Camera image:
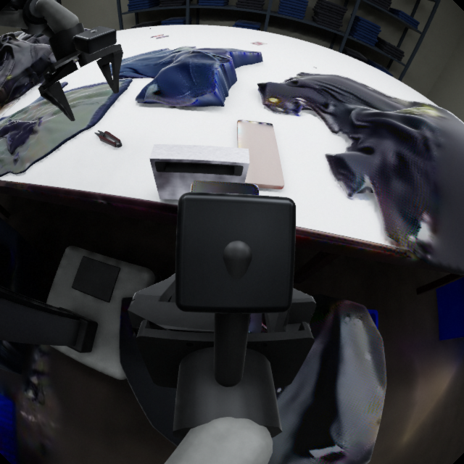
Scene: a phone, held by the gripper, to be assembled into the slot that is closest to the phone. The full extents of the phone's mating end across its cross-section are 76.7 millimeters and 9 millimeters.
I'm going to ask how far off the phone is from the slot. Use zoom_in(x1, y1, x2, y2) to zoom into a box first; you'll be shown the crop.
zoom_in(110, 70, 340, 300)
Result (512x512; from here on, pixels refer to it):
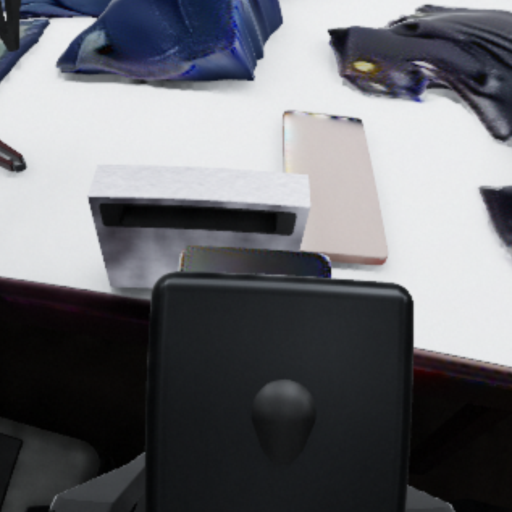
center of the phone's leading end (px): (256, 252)
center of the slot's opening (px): (196, 218)
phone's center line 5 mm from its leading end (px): (255, 260)
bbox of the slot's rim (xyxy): [116, 205, 278, 232]
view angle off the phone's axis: 58°
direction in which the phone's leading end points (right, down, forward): [0.02, -0.94, 0.34]
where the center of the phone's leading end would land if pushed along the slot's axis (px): (256, 234)
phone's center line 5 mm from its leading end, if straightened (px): (256, 259)
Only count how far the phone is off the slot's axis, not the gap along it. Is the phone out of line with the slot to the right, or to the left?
right
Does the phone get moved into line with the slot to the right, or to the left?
left
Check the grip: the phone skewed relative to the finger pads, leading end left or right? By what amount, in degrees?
Can't tell exactly from this view: probably between 15° left and 14° right. I'd look again from closer, or from another side.
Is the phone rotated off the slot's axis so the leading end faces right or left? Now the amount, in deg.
0°
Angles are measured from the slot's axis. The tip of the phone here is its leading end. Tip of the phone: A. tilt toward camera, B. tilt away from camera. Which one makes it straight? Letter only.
B
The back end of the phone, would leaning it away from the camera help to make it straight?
No
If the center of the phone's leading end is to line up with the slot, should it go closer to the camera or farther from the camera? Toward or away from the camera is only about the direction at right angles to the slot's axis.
closer
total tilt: 7°
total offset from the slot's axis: 3.3 cm
